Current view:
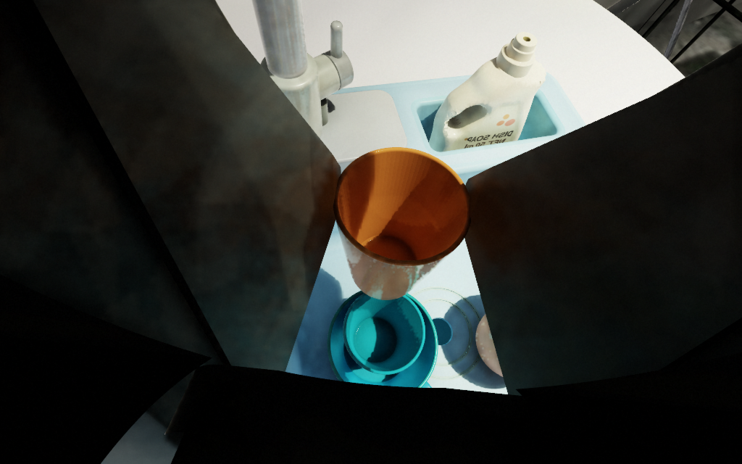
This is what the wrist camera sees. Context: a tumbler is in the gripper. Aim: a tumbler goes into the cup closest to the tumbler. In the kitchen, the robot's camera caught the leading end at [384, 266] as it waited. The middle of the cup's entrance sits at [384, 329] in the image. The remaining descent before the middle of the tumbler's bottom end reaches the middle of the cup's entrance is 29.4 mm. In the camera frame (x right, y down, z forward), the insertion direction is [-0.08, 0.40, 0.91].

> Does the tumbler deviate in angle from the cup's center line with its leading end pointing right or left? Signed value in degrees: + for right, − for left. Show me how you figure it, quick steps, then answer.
Leading end at [384, 266]
50 mm back along its center line: [401, 204]
If it were straight, that would be at [405, 214]
The difference has a component of 3.1 px left
At about 3.34 px/mm, that's 3.1 / 3.34 = 0.9 mm
Its tail end leans asin(0.9 / 50) = 1° that way, so its leading end points right
Answer: 1
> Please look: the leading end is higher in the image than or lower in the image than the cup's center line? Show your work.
Leading end at [384, 266], cup at [384, 329]
Gap along the axis ≈ 29.4 mm
Pushed straight in, it lands at [377, 284]
Its miss has a component of 45.0 px up in the image
Scale that way ≈ 1.99 px/mm
Offset = 45.0 / 1.99 = 22.6 mm
Answer: higher
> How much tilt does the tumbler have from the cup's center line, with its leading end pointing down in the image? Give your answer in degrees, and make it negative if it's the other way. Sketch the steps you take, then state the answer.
Leading end at [384, 266]
50 mm back along its center line: [401, 204]
If it were straight, that would be at [405, 214]
The difference has a component of 10.2 px up in the image
At about 2.99 px/mm, that's 10.2 / 2.99 = 3.4 mm
Its tail end leans asin(3.4 / 50) = 4° that way, so its leading end points down in the image
Answer: 4
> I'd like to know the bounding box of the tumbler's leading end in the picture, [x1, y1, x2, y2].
[350, 235, 419, 300]
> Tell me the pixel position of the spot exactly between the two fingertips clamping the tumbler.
[398, 186]
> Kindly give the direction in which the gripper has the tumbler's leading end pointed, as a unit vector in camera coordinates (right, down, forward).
[-0.07, 0.47, 0.88]
